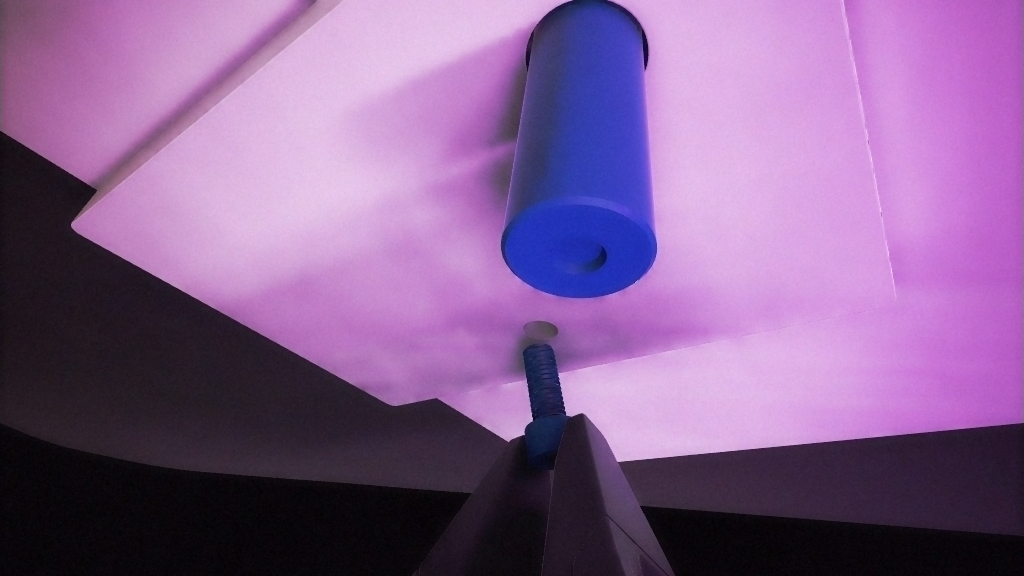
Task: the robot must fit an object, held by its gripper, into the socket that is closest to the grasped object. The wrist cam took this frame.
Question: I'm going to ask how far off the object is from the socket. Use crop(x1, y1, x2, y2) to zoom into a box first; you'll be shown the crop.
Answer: crop(450, 290, 630, 470)
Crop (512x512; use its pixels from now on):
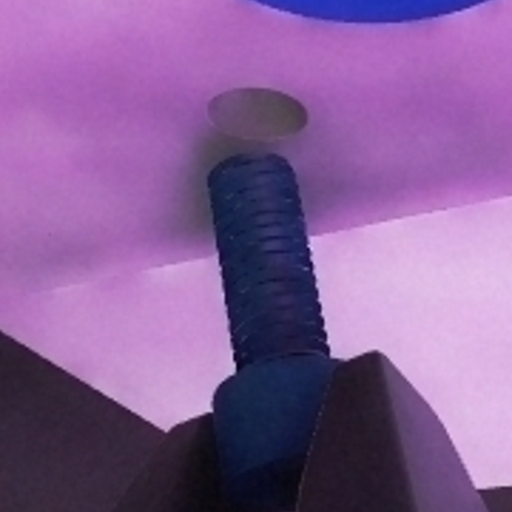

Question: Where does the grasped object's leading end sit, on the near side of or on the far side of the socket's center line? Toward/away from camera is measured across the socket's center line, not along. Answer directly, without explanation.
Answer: Far side

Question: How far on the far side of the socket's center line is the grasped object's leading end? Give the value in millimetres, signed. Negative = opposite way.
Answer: 1.7

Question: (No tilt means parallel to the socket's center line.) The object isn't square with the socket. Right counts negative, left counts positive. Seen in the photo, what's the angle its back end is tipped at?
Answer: -13°

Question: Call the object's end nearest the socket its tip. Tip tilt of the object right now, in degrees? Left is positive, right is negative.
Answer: +13°

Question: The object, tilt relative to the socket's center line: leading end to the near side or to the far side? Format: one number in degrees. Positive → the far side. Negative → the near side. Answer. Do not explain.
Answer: 3

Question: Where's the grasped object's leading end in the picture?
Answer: [251, 175]

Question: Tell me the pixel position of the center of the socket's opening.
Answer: [256, 115]

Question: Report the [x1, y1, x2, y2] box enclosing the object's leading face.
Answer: [206, 150, 295, 199]

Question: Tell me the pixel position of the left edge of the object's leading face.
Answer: [206, 179]

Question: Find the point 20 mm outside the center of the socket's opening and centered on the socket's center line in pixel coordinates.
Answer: [238, 325]

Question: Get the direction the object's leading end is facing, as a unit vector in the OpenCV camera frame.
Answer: [-0.12, -0.78, 0.62]

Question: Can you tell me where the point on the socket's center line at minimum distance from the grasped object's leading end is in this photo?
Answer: [252, 166]

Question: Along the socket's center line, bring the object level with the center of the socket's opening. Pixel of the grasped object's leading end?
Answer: [255, 125]

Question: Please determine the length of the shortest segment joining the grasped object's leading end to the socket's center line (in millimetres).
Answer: 1.7
